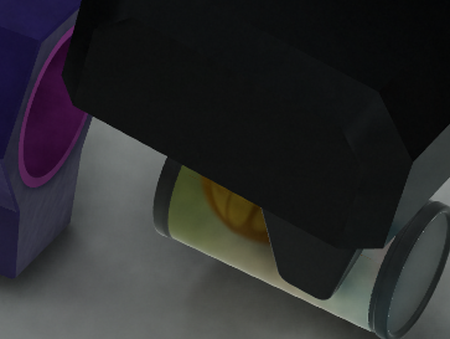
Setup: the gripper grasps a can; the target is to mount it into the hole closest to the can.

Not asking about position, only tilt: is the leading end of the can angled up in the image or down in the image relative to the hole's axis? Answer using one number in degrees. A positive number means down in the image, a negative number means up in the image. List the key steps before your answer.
Leading end at [188, 166]
50 mm back along its center line: [417, 268]
If it were straight, that would be at [424, 254]
The difference has a component of 15.3 px down in the image
At about 5.32 px/mm, that's 15.3 / 5.32 = 2.9 mm
Its rear end leans asin(2.9 / 50) = 3° that way, so its leading end points up in the image
Answer: -3
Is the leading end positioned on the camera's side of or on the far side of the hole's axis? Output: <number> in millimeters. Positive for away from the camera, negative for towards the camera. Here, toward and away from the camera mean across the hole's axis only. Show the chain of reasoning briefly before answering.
Leading end at [188, 166], hole at [60, 104]
Gap along the axis ≈ 22.9 mm
Pushed straight in, it lands at [83, 127]
Its miss has a component of 29.8 px away from the camera
Scale that way ≈ 1.77 px/mm
Offset = 29.8 / 1.77 = 16.8 mm
Answer: 16.8
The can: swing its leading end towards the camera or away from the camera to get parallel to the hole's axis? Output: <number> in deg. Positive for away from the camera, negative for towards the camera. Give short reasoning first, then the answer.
If it were straight, the can would be seen about 72° from end-on
It's seen about 71° from end-on
Its rear end leans 72 - 71 = 1° towards the camera, so its leading end points away from the camera
Answer: -1
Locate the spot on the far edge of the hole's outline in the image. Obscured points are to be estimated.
[84, 113]
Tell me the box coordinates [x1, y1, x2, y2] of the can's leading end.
[151, 99, 224, 234]
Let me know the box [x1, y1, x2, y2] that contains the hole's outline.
[23, 31, 96, 177]
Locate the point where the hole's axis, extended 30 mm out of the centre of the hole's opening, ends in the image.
[200, 156]
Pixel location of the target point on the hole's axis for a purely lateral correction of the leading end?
[167, 144]
